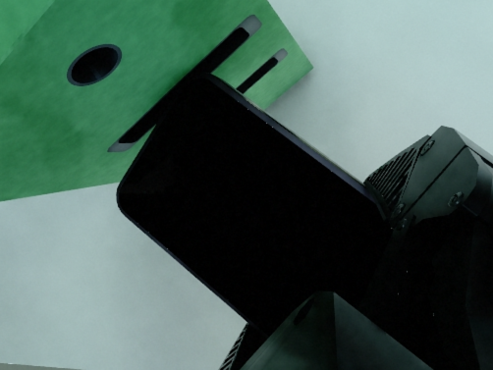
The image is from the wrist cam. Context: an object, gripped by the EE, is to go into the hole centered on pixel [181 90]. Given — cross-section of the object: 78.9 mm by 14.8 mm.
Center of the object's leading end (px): (154, 135)
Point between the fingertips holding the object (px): (329, 263)
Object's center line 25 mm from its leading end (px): (194, 167)
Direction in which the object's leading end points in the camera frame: [-0.77, -0.61, 0.17]
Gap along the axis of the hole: 9.7 mm
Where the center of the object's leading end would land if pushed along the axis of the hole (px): (143, 119)
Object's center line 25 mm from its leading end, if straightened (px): (185, 177)
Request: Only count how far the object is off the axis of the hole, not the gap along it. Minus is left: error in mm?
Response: -22.8 mm
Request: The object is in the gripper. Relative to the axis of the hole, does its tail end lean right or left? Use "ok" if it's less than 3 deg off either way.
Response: Right
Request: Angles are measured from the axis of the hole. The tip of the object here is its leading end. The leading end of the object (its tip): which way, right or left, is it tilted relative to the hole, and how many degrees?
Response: Left, 15°
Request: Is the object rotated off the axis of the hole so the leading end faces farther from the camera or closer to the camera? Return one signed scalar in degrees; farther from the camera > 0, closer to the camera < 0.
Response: 5
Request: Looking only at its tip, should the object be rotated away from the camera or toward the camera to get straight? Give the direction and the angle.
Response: Toward the camera, 5°
